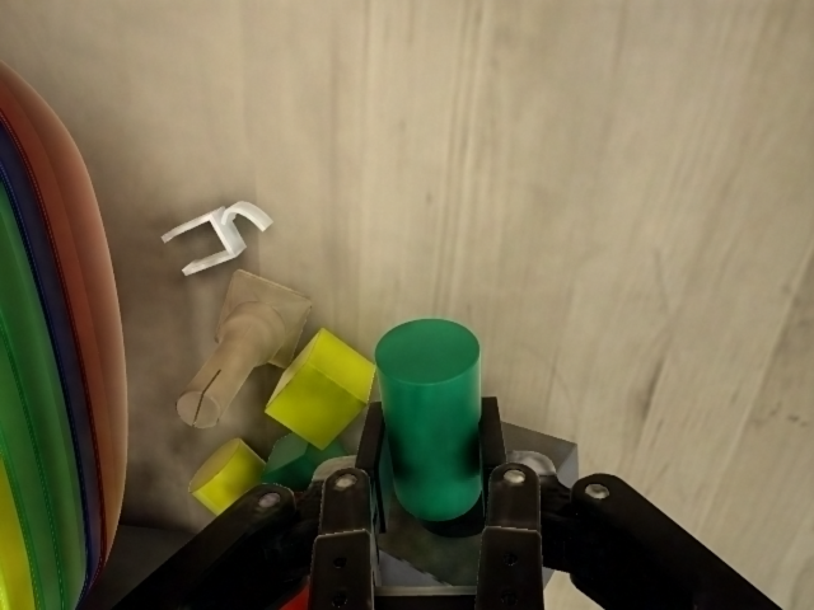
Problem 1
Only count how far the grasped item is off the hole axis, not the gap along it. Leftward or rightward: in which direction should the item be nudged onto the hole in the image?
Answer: Rightward
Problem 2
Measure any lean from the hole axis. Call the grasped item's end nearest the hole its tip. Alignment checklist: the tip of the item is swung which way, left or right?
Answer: left
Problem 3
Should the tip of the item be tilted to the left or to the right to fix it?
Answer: The tip should be tilted to the right.
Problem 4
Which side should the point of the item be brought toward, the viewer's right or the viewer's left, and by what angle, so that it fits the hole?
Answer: The viewer's right, 3°
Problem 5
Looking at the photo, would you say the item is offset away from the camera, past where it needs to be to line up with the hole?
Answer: Yes
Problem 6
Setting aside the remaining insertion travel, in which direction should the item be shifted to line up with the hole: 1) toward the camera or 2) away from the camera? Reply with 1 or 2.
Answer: 1
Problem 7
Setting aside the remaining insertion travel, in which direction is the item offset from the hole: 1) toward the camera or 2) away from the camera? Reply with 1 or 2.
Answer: 2
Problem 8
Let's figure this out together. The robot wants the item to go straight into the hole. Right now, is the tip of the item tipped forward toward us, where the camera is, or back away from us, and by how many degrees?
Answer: Back away from us, 11 degrees.
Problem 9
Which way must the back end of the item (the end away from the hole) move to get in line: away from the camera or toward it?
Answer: Away from the camera
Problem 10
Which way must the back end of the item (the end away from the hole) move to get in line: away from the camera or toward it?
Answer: Away from the camera
